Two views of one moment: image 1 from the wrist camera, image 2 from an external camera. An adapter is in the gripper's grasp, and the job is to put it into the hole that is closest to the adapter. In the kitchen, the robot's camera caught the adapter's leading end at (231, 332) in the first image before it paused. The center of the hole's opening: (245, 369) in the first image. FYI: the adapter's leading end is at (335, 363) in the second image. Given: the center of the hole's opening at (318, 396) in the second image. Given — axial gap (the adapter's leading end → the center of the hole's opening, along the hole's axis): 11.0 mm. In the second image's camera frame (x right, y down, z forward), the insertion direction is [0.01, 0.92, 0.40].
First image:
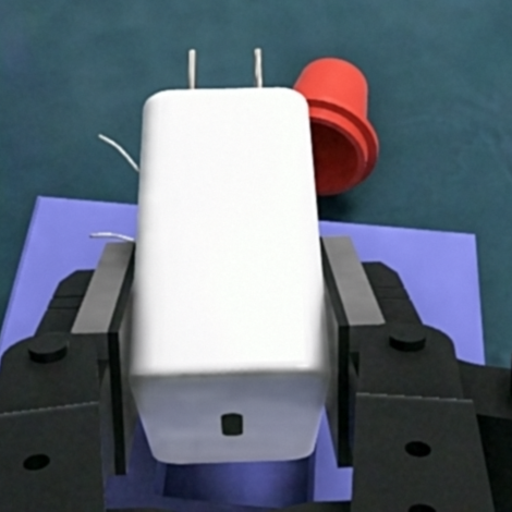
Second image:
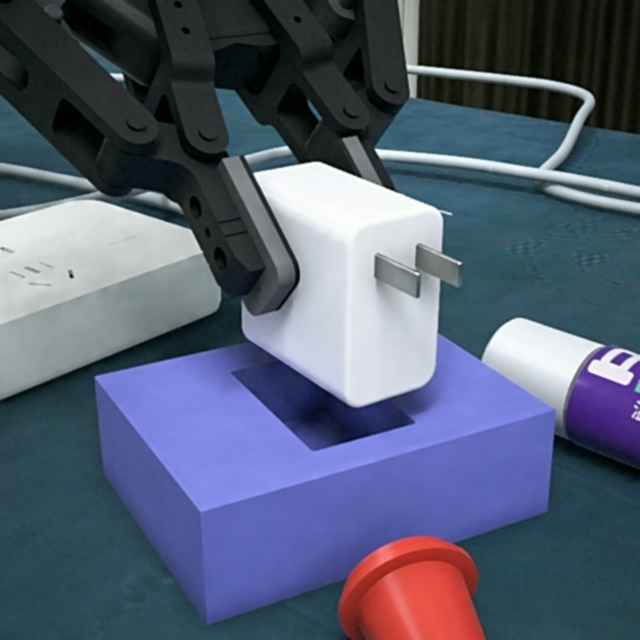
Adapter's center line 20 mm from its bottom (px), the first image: (230, 291)
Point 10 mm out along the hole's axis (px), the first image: (245, 352)
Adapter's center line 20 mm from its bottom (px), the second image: (336, 295)
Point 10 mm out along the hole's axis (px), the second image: (318, 363)
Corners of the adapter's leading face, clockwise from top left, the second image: (246, 342), (321, 322), (431, 385), (351, 412)
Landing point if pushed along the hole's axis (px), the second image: (335, 398)
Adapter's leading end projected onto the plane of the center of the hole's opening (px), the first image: (231, 351)
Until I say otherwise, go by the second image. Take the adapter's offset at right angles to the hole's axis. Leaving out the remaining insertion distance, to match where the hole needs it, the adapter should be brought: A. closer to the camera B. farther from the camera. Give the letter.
B
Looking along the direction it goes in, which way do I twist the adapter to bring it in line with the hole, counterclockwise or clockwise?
Twist it 6.8° clockwise.
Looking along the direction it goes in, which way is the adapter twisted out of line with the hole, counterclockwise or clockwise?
It's twisted 6.8° counterclockwise out of line.
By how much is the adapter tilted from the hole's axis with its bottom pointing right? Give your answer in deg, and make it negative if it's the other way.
-0.9
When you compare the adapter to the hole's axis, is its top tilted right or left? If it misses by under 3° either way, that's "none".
none
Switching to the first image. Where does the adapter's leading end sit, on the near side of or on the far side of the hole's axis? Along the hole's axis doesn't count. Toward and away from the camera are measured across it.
Far side
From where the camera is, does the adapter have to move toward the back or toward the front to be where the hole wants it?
front
